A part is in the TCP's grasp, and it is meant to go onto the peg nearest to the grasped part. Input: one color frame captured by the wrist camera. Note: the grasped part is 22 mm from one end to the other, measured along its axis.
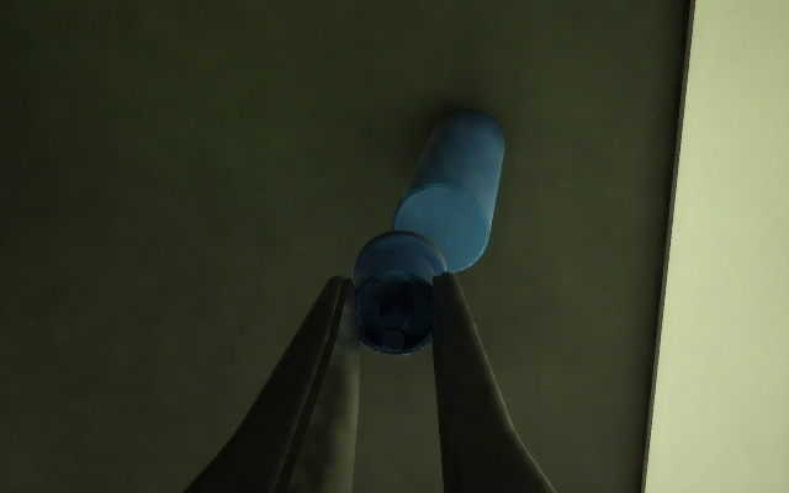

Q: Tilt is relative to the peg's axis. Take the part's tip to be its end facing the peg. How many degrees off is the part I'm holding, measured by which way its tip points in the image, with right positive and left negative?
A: -6°
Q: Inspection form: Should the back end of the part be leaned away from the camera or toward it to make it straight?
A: The back end should be leaned 4° away from the camera.
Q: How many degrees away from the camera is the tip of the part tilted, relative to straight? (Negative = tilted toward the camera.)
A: 4°
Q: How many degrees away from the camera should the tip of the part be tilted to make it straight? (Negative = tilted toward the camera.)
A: -4°
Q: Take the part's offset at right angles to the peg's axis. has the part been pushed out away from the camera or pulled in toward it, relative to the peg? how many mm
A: pushed out away from the camera, 5 mm
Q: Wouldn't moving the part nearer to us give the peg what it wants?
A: Yes
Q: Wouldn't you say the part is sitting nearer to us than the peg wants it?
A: No
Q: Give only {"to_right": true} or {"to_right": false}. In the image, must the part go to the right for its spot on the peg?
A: {"to_right": true}
